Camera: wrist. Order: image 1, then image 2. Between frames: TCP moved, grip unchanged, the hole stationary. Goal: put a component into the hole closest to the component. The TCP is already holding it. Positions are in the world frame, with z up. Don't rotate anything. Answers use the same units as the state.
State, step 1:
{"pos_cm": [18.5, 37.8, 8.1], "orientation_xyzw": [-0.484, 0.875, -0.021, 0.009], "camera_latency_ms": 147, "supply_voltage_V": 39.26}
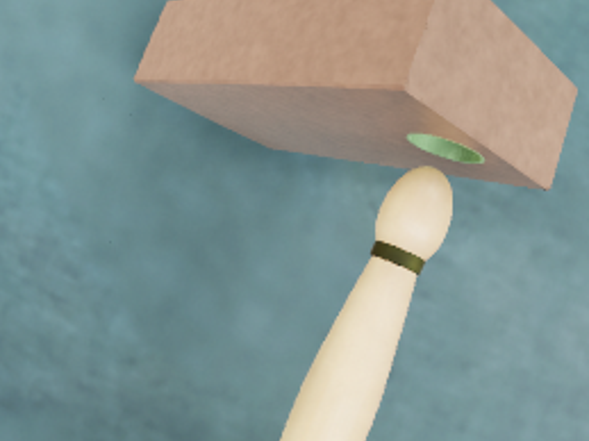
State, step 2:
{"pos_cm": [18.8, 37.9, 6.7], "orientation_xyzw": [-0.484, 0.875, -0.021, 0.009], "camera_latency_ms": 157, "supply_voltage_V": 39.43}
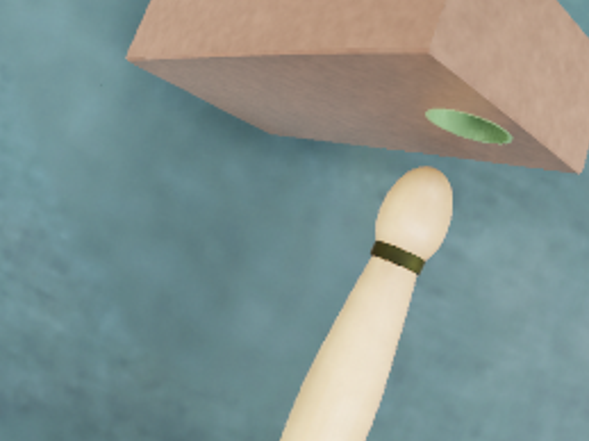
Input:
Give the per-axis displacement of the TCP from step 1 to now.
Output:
[0.3, 0.1, -1.4]

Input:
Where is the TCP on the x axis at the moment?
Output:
18.8 cm
